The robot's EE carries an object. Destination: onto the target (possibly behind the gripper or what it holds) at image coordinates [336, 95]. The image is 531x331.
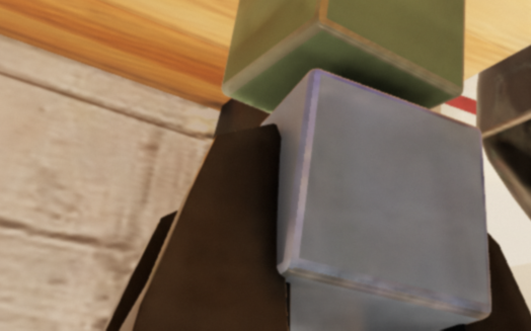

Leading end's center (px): [349, 140]
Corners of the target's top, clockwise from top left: [215, 93], [320, 20], [466, 98], [347, 148]
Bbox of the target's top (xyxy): [215, 20, 466, 148]
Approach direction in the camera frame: [0.12, -0.90, 0.43]
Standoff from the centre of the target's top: 7.9 mm
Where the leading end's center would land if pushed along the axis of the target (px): [353, 96]

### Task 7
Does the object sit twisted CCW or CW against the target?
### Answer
It sits twisted 9° CCW.

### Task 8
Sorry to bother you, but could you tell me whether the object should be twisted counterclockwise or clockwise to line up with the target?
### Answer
Clockwise

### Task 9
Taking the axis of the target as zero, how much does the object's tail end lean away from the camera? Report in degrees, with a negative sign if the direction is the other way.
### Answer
-7

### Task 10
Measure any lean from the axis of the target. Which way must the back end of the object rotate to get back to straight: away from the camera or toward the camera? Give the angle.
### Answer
Away from the camera, 7°

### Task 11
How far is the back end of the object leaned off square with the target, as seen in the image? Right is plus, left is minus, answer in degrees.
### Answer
4°

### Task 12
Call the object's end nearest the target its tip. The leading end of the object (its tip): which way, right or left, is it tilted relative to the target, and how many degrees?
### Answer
Left, 4°
